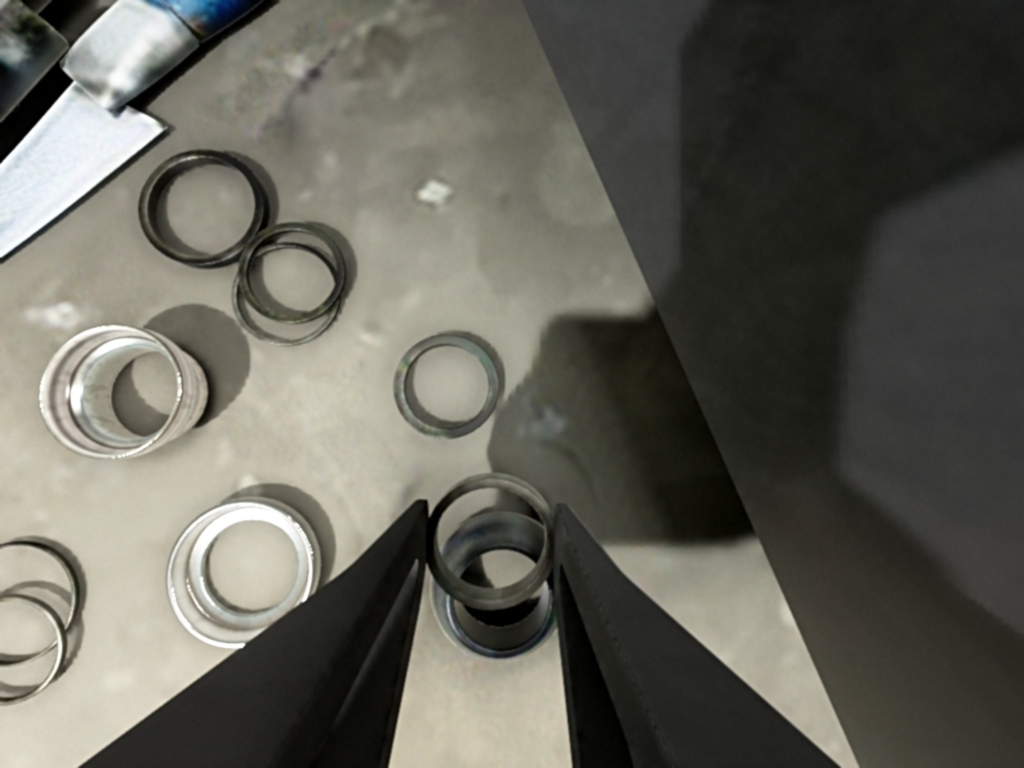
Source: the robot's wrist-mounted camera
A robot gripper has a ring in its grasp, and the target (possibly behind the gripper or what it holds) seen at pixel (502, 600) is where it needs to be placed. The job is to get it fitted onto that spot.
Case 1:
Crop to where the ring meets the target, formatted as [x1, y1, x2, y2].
[200, 250, 700, 750]
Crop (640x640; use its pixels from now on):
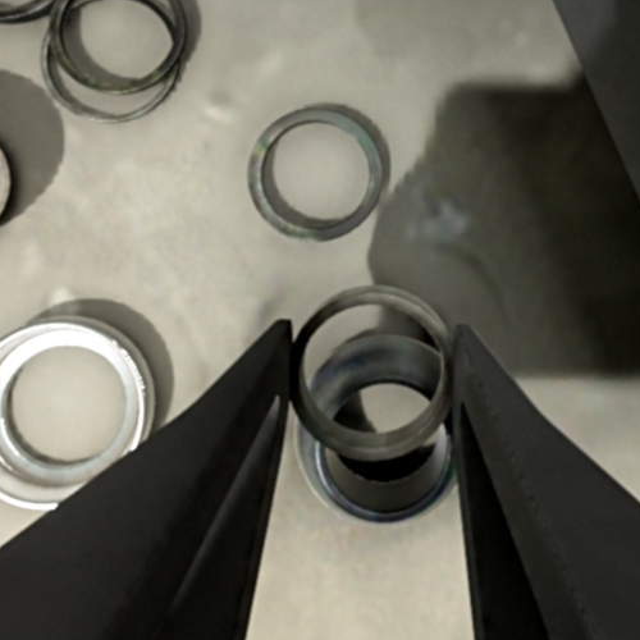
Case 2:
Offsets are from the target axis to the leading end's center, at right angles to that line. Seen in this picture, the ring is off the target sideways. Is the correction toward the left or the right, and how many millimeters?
Toward the right, 2.2 mm
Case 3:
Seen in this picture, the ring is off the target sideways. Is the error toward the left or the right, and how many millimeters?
Toward the left, 2.2 mm
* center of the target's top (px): (386, 448)
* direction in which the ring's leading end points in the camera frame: [-0.02, -0.03, 1.00]
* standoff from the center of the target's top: 17.2 mm
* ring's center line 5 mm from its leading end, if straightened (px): (373, 372)
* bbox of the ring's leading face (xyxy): [292, 285, 453, 444]
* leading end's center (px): (373, 365)
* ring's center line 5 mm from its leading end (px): (372, 375)
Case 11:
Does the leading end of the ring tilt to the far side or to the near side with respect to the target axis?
near side
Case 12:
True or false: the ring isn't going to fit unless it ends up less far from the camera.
False
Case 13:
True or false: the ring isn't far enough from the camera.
True
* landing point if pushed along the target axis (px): (372, 345)
